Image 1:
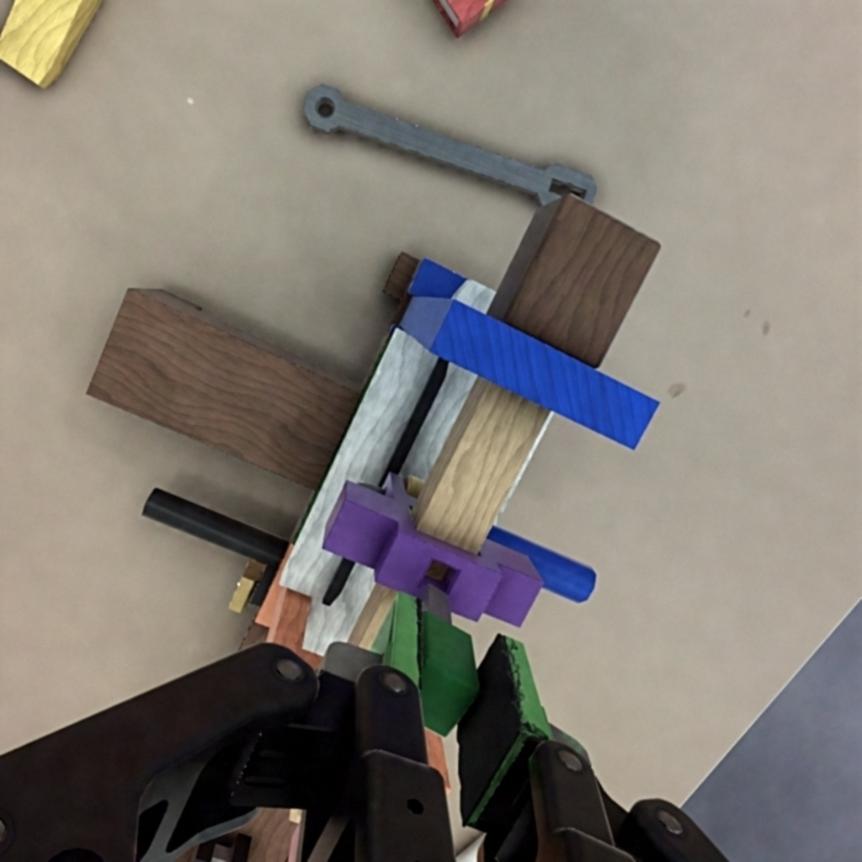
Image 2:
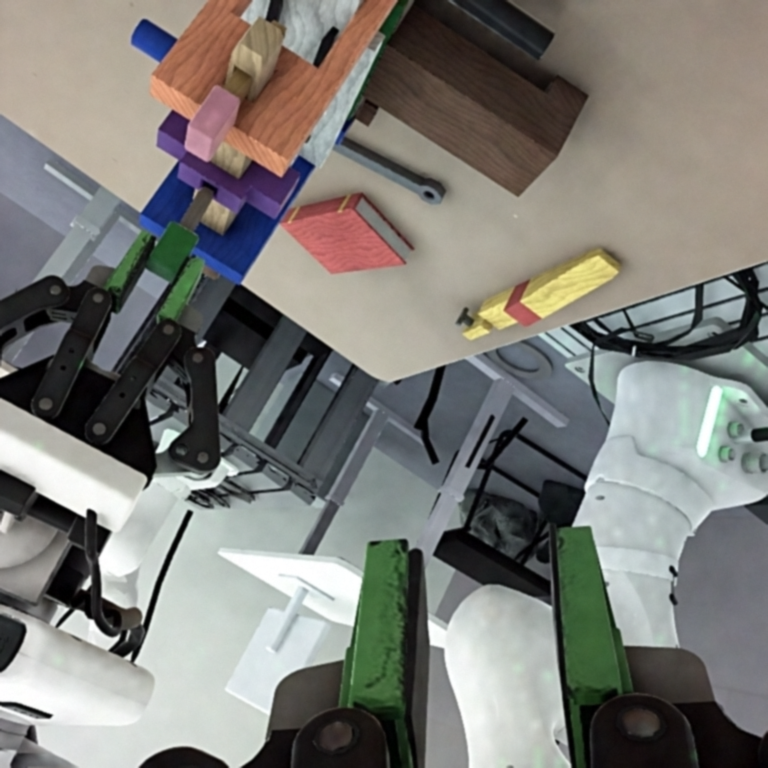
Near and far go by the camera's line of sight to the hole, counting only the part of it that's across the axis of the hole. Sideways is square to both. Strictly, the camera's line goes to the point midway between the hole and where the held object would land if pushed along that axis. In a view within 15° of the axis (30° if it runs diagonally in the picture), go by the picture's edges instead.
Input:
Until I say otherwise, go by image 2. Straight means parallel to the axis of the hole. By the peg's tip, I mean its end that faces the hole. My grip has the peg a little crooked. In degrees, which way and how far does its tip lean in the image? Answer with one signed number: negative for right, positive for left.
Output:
4°
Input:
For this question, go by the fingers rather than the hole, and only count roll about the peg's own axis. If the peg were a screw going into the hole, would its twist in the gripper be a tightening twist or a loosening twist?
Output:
It would be a tightening twist of 7 degrees.
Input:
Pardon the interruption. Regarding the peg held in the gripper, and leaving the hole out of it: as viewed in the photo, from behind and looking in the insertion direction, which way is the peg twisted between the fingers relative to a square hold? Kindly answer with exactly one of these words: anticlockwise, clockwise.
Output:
clockwise
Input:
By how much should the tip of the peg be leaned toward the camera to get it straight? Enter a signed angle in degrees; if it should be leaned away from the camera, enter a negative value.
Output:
4°
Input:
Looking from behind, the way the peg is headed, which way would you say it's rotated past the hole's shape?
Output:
Clockwise.
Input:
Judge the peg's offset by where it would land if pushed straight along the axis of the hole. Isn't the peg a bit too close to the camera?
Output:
Yes
